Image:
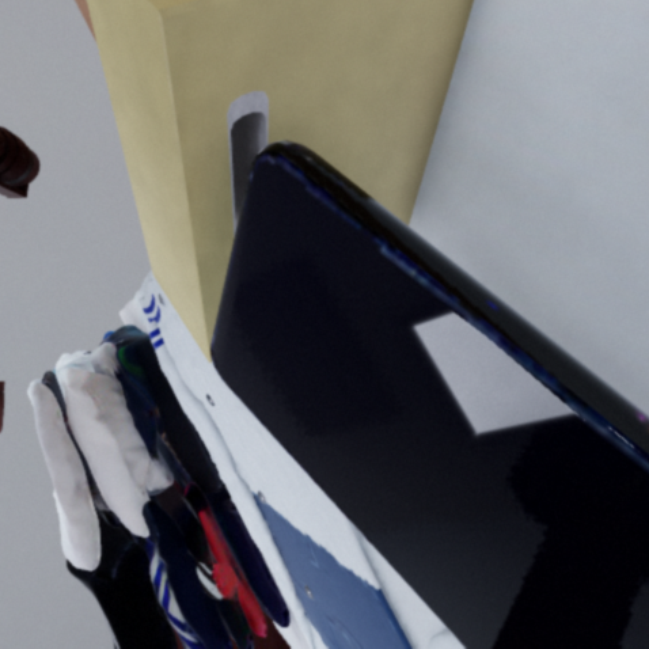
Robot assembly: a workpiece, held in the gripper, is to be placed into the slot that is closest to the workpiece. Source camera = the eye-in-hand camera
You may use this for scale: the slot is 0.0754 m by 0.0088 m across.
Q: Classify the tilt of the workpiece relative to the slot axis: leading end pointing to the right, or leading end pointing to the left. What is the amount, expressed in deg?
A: Left, 8°
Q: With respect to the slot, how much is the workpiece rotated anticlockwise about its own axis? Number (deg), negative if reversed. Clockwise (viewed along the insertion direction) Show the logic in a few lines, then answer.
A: Across its leading end, its midline runs from (223, 266) to (247, 254)
Matched to the slot, that would run from (223, 268) to (247, 252)
So it's rolled about 13° clockwise
Answer: -13
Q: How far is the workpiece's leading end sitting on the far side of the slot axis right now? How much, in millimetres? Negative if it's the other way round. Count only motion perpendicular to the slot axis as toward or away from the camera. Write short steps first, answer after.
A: Leading end at (235, 260), slot at (250, 226)
Gap along the axis ≈ 14.7 mm
Pushed straight in, it lands at (204, 218)
Its miss has a component of 34.8 px nearer to the camera
Scale that way ≈ 2.32 px/mm
Offset = 34.8 / 2.32 = 15.0 mm
Answer: -15.0
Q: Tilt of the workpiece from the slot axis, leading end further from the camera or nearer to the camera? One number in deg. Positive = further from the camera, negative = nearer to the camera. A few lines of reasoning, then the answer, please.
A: If it were straight, the workpiece would be seen about 58° from end-on
It's seen about 63° from end-on
Its tail end leans 63 - 58 = 5° further from the camera, so its leading end points nearer to the camera
Answer: -5
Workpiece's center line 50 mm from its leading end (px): (402, 420)
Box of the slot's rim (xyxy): [230, 107, 265, 311]
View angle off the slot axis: 56°
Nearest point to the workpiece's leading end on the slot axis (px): (281, 265)
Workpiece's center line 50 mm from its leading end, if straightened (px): (373, 444)
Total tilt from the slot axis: 9°
